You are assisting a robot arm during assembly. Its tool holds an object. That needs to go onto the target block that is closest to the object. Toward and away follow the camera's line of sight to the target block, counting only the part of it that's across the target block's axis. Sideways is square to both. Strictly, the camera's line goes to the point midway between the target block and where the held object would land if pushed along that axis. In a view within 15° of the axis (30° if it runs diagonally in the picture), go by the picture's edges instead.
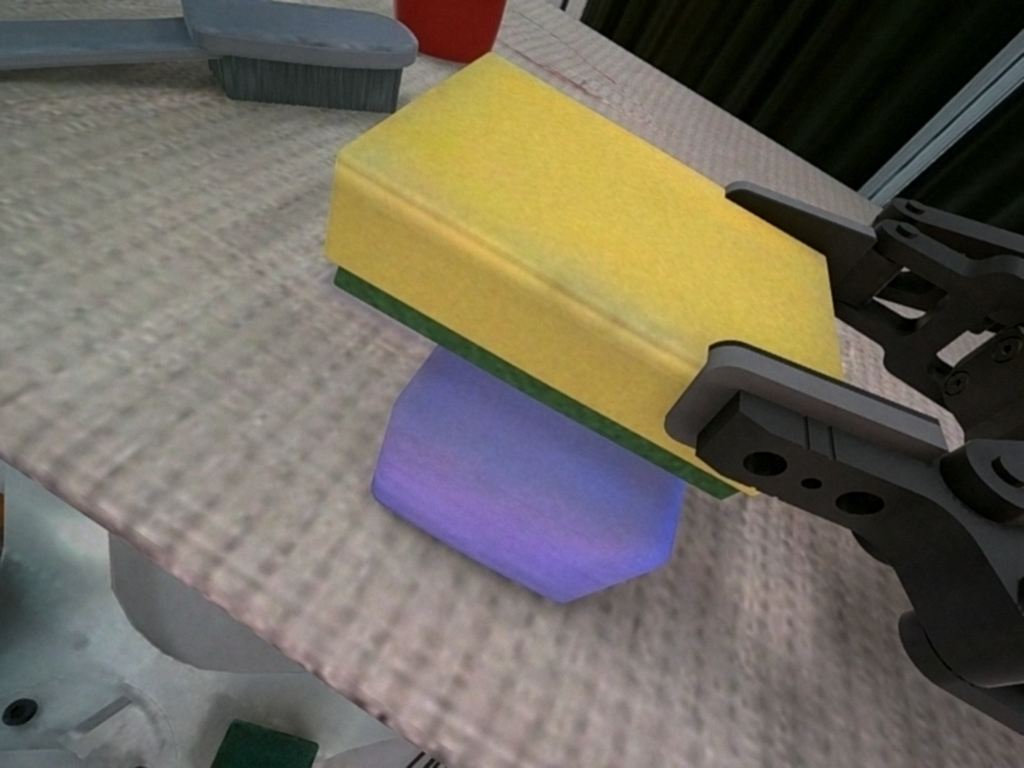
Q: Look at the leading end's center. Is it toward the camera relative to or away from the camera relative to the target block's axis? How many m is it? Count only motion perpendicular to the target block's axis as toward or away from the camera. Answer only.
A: Away, 0.011 m
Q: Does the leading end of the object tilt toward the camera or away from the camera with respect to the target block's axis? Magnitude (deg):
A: Away, 1 deg
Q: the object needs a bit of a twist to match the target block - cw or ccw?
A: cw
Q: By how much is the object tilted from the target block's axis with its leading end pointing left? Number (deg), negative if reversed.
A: 1
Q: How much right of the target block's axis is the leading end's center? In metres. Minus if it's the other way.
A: -0.013
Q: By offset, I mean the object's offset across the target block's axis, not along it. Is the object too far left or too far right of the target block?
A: left
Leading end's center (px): (571, 305)
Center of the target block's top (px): (578, 382)
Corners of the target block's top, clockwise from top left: (514, 252), (706, 367), (671, 571), (390, 405)
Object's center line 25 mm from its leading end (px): (621, 228)
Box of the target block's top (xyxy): [390, 252, 706, 571]
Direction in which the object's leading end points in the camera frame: [-0.34, 0.54, 0.76]
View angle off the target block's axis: 46 deg
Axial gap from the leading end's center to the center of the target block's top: 0.010 m
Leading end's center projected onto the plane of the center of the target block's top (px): (554, 331)
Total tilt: 1 deg
